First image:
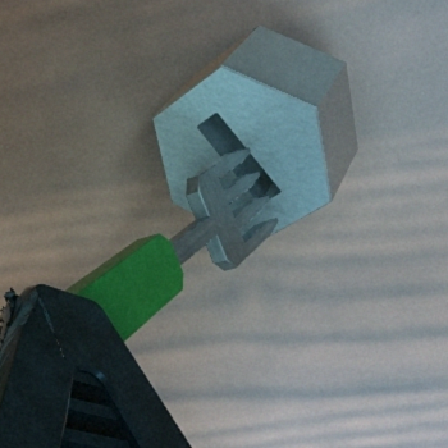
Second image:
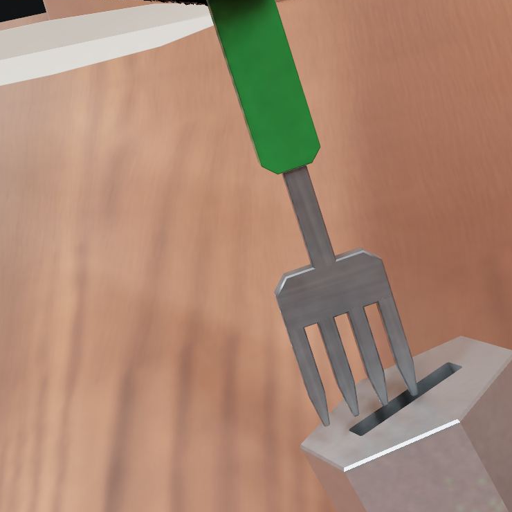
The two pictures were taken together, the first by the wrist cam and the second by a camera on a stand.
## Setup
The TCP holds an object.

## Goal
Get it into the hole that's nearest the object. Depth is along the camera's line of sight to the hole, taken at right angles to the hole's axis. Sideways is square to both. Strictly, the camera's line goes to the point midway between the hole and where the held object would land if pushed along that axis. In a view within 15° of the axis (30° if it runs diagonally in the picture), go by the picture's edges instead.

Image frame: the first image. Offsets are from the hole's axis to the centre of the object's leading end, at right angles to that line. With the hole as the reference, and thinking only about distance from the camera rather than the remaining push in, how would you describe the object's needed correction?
Closer to the camera

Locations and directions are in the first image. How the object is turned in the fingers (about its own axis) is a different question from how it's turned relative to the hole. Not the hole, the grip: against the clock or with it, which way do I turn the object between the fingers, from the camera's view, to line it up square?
against

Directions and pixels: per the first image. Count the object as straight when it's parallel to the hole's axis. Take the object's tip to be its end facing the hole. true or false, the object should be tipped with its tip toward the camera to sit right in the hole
true

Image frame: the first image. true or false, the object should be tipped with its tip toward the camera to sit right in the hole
true

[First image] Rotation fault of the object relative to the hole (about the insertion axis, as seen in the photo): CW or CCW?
CW

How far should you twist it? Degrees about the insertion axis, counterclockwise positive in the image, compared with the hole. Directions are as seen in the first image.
+14

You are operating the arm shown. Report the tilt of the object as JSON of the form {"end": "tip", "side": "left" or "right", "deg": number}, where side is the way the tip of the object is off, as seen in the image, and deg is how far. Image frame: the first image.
{"end": "tip", "side": "right", "deg": 8}

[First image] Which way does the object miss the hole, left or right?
right

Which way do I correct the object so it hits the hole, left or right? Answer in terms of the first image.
left
